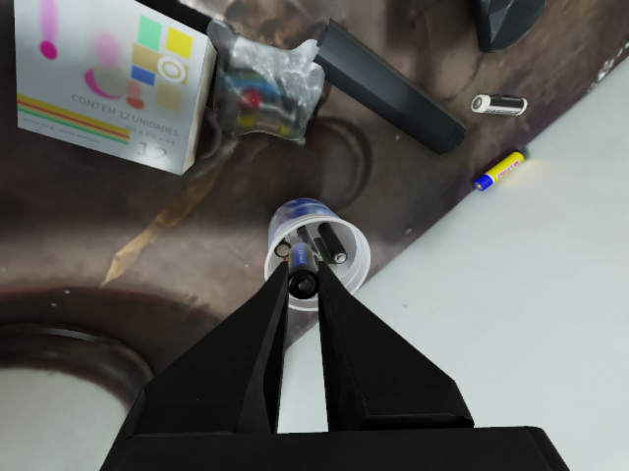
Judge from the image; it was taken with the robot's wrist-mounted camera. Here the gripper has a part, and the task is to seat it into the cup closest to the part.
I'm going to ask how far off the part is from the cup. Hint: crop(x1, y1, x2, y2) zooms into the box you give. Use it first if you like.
crop(80, 40, 400, 360)
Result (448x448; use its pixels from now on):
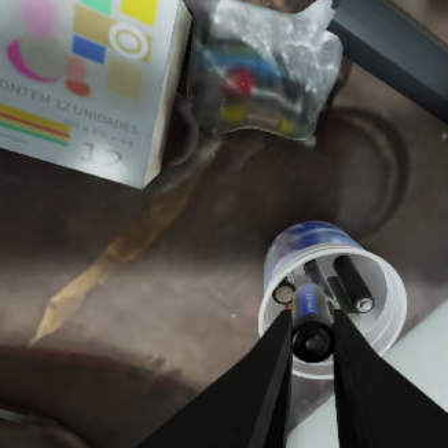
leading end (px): (309, 298)
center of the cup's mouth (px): (336, 319)
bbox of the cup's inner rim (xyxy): [263, 253, 403, 376]
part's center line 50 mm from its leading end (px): (313, 344)
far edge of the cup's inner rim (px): (355, 369)
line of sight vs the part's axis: 17°
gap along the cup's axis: 21 mm
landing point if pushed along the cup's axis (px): (301, 277)
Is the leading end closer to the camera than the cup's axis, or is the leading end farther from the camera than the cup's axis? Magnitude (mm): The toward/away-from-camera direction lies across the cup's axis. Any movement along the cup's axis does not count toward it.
closer, 31 mm
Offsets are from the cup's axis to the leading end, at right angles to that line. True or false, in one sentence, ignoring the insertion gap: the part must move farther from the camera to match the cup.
True, it must move farther from the camera.
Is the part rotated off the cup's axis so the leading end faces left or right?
right
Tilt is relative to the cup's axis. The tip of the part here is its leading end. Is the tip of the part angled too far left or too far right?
Too far right
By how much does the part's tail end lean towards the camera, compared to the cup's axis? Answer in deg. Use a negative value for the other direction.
+15
